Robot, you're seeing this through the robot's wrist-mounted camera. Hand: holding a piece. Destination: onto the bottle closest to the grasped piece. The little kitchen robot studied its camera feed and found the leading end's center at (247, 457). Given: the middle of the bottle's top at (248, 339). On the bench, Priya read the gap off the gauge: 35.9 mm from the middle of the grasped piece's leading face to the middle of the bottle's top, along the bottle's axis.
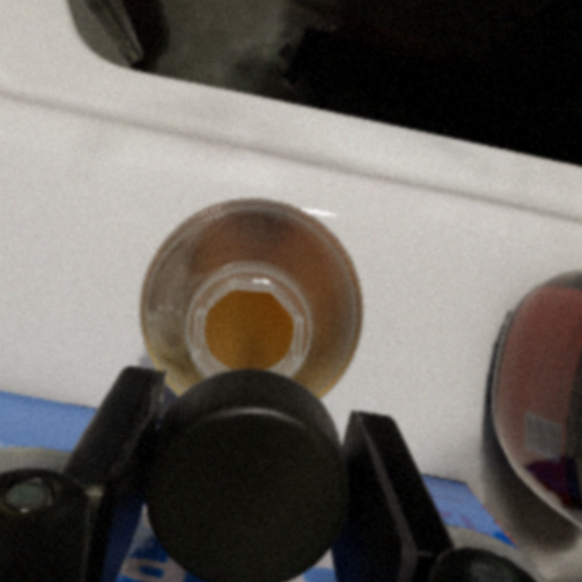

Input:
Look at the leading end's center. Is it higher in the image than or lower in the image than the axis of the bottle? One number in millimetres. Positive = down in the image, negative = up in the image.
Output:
+14.2
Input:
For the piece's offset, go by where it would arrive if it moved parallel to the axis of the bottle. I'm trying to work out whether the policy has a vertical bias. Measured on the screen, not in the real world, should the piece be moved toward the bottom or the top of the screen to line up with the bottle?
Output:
Top
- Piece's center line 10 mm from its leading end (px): (247, 490)
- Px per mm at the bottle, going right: 4.8
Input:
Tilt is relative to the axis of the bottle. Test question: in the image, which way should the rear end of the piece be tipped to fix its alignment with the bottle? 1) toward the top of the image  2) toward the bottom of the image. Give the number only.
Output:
1
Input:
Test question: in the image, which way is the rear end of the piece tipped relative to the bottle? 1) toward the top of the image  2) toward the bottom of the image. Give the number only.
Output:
2
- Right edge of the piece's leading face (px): (341, 457)
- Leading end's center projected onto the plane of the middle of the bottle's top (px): (251, 407)
